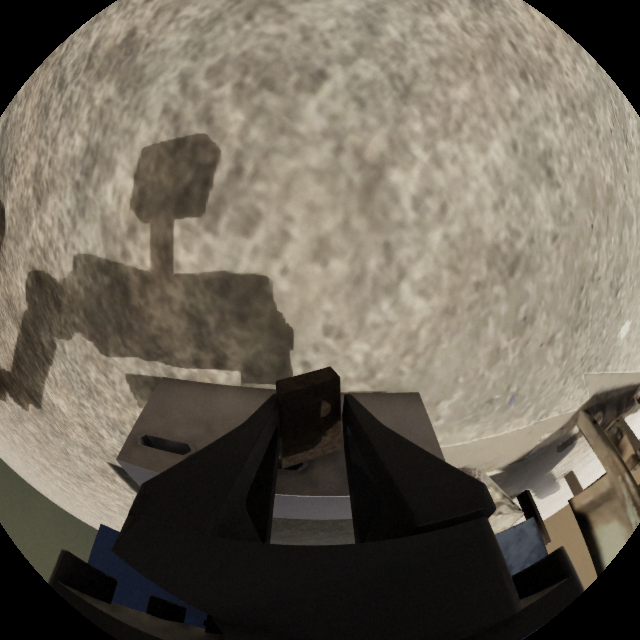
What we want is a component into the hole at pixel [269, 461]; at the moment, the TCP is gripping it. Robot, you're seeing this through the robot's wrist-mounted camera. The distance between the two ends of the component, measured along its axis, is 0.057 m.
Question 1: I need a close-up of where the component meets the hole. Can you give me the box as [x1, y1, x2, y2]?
[190, 290, 420, 520]
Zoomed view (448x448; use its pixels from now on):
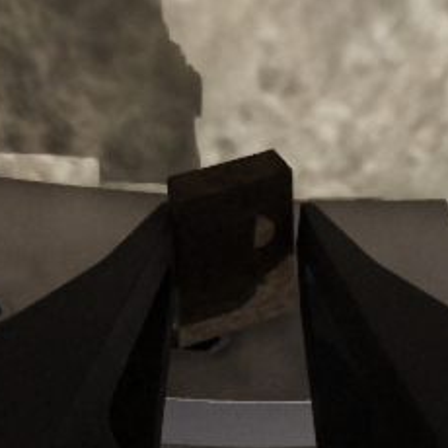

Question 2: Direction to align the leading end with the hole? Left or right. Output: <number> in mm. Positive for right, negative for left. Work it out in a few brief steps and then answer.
Leading end at (237, 328), hole at (155, 334)
Gap along the axis ≈ 5.0 mm
Pushed straight in, it lands at (237, 336)
Its miss has a component of 81.4 px right
Scale that way ≈ 3.56 px/mm
Offset = 81.4 / 3.56 = 22.9 mm
Answer: -22.9

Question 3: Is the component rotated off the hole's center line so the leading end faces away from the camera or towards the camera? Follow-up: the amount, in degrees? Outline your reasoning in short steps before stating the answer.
Leading end at (237, 328)
50 mm back along its center line: (232, 196)
If it were straight, that would be at (249, 206)
The difference has a component of 11.7 px away from the camera
At about 3.42 px/mm, that's 11.7 / 3.42 = 3.4 mm
Its rear end leans asin(3.4 / 50) = 4° that way, so its leading end points towards the camera
Answer: 4° towards

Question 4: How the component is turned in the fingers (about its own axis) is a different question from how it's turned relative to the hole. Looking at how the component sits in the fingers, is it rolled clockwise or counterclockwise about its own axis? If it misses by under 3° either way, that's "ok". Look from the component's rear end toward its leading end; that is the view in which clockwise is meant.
counterclockwise

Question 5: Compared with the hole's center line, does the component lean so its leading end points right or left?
right

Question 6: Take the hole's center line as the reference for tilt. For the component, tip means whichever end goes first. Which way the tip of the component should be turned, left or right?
It should be turned to the left.
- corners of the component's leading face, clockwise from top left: (179, 345), (291, 306), (293, 309), (180, 348)
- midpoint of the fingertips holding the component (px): (238, 223)
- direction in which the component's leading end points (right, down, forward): [0.00, 0.90, 0.44]
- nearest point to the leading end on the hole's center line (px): (154, 326)
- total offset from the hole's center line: 22.9 mm
